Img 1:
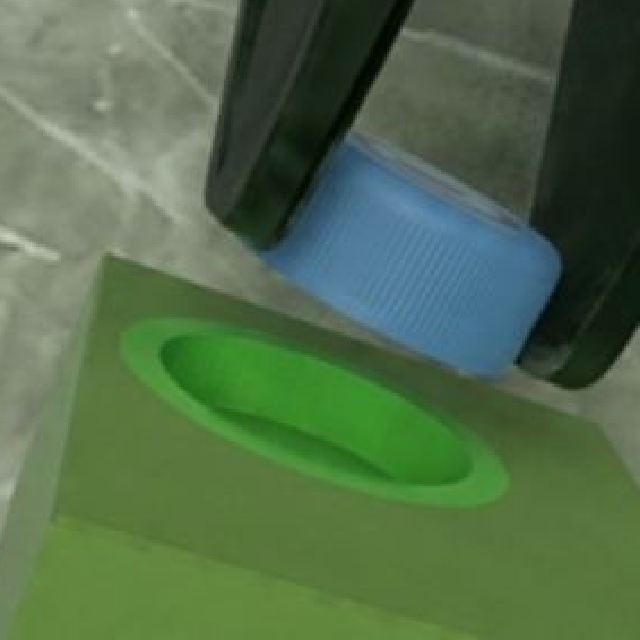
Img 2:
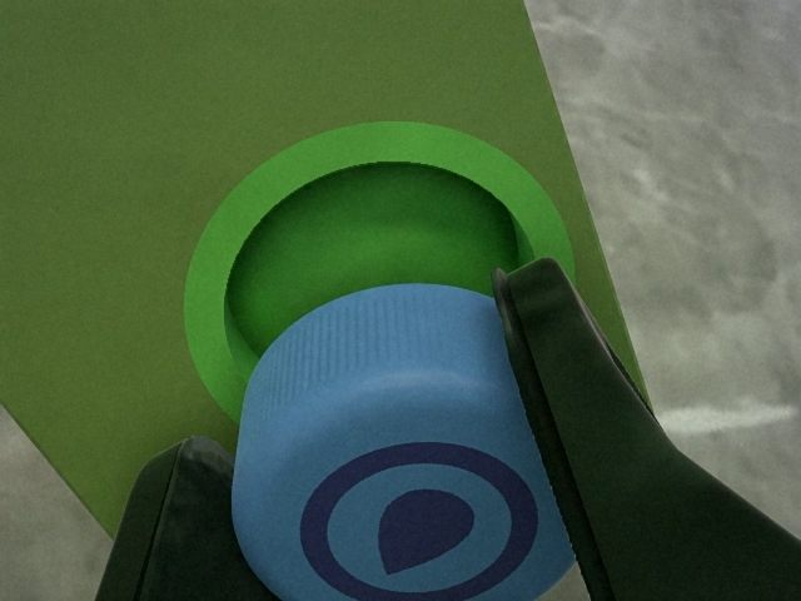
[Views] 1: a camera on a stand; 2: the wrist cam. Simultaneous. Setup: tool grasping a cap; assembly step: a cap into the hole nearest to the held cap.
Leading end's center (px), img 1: (370, 296)
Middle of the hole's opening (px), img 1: (319, 406)
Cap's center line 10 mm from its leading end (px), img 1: (416, 213)
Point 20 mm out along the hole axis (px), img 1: (392, 230)
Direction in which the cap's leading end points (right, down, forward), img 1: [-0.50, 0.86, 0.12]
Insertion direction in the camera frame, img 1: [-0.40, 0.90, 0.19]
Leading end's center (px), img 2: (409, 424)
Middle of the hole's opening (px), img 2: (385, 313)
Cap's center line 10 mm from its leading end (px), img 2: (416, 497)
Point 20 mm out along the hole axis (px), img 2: (418, 423)
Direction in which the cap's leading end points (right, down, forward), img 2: [-0.05, -0.54, 0.84]
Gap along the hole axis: 11.4 mm
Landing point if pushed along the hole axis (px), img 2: (392, 363)
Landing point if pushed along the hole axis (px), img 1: (330, 392)
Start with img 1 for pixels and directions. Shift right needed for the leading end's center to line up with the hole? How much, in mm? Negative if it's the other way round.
-0.5
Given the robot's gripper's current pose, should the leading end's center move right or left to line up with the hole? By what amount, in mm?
0.5 mm left
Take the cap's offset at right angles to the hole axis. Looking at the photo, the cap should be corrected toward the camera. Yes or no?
Yes
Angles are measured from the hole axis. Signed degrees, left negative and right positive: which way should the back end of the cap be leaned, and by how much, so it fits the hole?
-7°
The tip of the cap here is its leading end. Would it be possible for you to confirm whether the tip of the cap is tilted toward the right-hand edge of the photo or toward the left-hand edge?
It is tilted toward the left-hand edge.
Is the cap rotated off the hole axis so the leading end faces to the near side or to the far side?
Near side
